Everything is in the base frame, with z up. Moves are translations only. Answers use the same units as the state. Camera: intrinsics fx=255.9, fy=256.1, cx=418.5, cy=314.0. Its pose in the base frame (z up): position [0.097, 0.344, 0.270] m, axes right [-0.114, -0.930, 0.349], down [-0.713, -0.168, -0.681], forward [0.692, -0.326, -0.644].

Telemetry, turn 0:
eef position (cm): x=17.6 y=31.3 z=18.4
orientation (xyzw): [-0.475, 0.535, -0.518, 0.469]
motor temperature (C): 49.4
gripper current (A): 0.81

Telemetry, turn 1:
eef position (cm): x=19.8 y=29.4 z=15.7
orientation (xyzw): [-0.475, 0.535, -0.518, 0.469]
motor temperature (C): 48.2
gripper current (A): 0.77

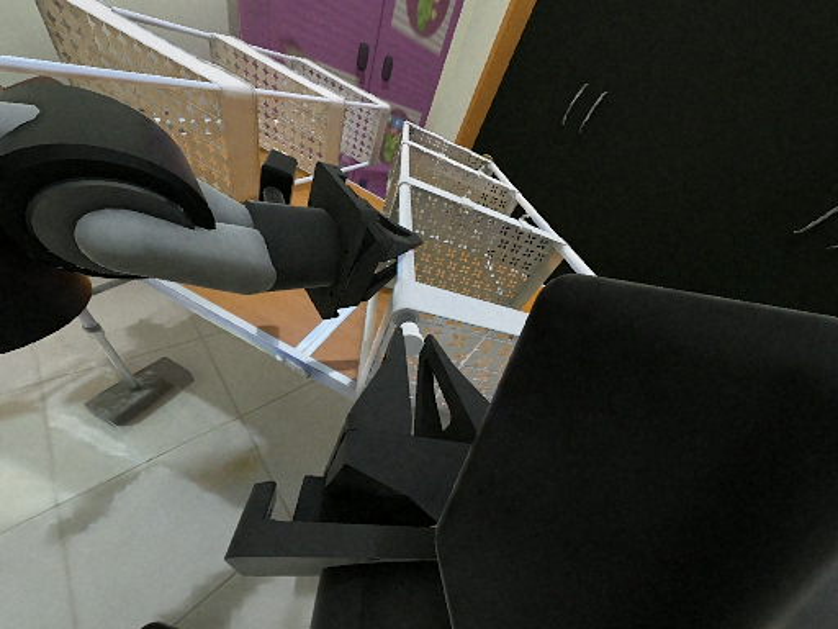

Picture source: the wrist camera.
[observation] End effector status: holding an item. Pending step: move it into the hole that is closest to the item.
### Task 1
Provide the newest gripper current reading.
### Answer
0.77 A
